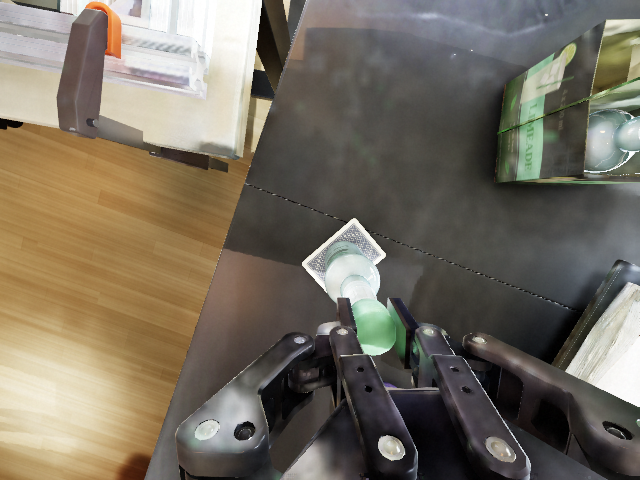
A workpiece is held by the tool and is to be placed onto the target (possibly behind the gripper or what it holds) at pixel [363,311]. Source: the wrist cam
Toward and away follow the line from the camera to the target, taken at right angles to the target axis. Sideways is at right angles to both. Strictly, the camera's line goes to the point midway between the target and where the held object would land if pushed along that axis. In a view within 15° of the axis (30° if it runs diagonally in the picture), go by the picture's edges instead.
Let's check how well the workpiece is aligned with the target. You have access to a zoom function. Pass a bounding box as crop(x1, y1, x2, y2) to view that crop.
crop(310, 260, 410, 360)
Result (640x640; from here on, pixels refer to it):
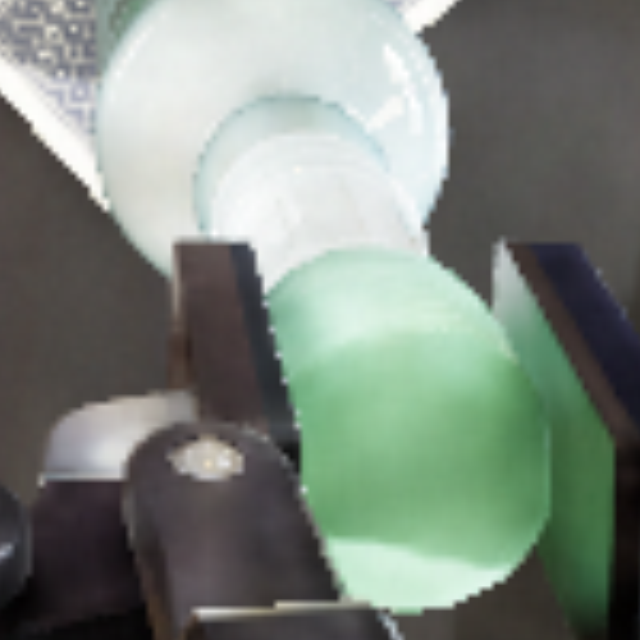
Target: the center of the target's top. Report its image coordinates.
(345, 328)
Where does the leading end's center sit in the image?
(365, 369)
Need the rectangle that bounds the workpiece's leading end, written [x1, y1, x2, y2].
[235, 243, 494, 494]
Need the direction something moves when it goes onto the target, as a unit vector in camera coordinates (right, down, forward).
[0.00, -0.15, 0.99]
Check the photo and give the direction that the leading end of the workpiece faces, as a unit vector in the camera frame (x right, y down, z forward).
[0.00, -0.10, 1.00]
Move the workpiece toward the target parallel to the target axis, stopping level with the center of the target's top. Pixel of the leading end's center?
(341, 310)
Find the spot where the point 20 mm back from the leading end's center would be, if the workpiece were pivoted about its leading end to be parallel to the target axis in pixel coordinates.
(405, 472)
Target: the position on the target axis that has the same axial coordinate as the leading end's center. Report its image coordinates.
(369, 389)
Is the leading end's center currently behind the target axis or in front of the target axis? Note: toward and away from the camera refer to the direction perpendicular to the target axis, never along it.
in front
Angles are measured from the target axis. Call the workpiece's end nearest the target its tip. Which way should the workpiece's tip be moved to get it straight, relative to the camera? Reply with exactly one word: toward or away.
toward
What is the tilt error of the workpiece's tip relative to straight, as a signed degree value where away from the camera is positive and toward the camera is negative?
+3°
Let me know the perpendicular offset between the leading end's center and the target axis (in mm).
2.0 mm
